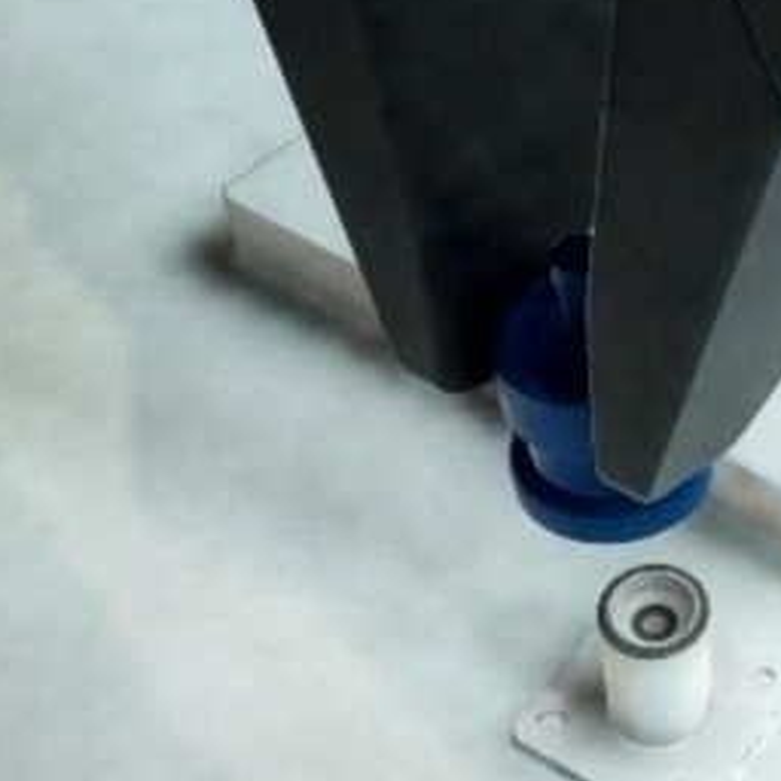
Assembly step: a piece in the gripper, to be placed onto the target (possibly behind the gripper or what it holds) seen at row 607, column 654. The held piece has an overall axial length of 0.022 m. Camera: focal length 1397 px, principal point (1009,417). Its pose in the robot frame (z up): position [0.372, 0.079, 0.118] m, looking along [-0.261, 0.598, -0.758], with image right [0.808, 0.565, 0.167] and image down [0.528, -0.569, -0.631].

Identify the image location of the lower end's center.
(616,471)
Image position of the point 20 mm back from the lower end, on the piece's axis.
(582,272)
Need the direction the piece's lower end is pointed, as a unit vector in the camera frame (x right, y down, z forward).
[-0.10, 0.67, 0.74]
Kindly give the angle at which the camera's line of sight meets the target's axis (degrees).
32°
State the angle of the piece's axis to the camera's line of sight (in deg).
40°
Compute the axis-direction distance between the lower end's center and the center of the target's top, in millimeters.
8.0 mm
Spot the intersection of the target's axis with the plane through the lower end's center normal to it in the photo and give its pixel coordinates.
(651,549)
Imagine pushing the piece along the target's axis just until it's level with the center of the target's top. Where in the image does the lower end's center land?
(621,531)
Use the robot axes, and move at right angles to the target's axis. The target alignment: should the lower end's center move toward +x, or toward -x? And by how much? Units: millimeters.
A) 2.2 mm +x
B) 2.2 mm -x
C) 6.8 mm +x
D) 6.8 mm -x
C
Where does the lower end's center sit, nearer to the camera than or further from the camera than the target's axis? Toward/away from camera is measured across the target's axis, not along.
further
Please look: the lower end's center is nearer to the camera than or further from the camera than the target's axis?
further
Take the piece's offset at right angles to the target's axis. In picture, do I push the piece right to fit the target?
Yes
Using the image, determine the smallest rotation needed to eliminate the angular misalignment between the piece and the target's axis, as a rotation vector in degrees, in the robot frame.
[0, 4, 0]
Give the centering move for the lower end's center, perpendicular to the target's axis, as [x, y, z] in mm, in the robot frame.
[6.8, -3.4, 0.0]
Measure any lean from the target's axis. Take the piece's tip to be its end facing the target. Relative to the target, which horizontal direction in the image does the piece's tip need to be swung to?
Left
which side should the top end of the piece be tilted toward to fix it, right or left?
right
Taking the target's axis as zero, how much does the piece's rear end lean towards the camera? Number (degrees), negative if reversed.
-3
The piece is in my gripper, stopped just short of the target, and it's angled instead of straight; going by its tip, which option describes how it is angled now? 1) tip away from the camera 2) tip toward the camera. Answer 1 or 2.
2
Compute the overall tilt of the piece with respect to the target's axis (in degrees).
5°
